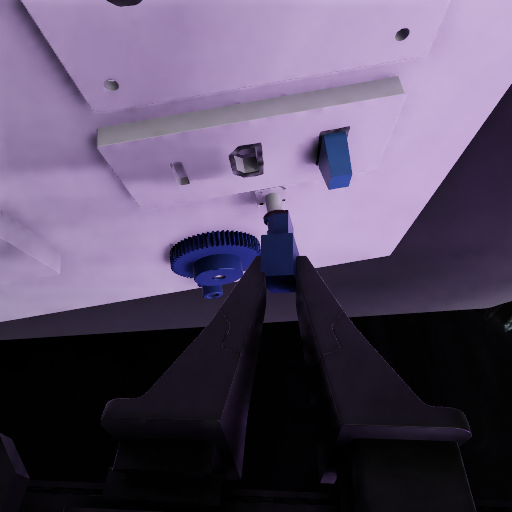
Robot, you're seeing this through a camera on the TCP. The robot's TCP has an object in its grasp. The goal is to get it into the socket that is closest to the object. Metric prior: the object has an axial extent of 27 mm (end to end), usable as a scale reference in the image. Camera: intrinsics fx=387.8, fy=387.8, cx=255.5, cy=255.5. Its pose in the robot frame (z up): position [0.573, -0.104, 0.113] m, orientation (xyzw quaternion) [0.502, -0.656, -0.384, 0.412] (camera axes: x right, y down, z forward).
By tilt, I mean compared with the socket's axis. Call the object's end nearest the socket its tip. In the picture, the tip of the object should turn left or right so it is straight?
left
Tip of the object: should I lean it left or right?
Left.
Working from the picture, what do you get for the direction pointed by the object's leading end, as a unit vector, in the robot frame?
[-0.03, -0.18, -0.98]
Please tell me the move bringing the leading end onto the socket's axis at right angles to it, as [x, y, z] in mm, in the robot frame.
[0.5, 9.5, 0.0]
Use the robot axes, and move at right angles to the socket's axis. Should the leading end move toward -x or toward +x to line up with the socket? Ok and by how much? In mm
+x, 0.5 mm
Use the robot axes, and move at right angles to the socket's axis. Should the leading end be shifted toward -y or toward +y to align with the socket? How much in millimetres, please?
+y, 9.5 mm
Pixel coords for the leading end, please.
(281,220)
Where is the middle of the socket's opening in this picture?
(246,162)
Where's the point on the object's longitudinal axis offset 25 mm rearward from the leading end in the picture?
(281,280)
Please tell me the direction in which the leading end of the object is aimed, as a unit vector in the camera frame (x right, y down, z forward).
[0.03, -0.93, 0.37]
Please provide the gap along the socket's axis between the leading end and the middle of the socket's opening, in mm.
30.2 mm
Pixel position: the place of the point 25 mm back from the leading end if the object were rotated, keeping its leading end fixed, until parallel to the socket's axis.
(293,279)
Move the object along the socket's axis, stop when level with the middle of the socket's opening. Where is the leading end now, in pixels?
(268,157)
